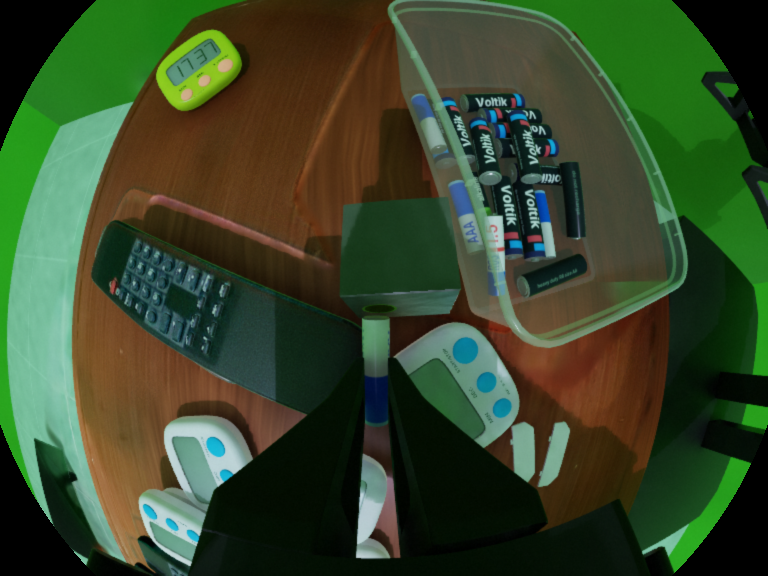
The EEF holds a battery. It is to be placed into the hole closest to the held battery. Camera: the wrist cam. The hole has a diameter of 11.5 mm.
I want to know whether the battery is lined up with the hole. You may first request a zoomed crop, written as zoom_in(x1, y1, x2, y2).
zoom_in(320, 280, 480, 440)
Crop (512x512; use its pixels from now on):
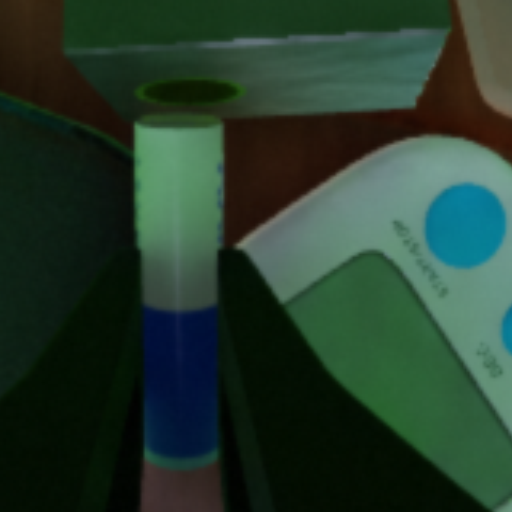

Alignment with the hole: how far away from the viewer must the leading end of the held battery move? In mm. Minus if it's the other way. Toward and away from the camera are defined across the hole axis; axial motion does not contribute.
1.9

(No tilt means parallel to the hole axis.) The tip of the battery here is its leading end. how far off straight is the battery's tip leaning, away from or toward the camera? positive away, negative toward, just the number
-21°

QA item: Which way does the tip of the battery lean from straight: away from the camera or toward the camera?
The tip leans 21° toward the camera.

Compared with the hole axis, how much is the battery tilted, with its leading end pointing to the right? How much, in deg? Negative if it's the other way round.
1

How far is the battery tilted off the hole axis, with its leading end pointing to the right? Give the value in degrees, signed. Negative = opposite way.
1
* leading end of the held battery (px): [178, 118]
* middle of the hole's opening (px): [190, 92]
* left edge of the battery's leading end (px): [134, 118]
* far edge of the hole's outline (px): [190, 104]
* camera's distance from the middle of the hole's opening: 10.8 cm
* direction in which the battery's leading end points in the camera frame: [0.00, -1.00, -0.04]
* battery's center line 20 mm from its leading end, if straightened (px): [181, 289]
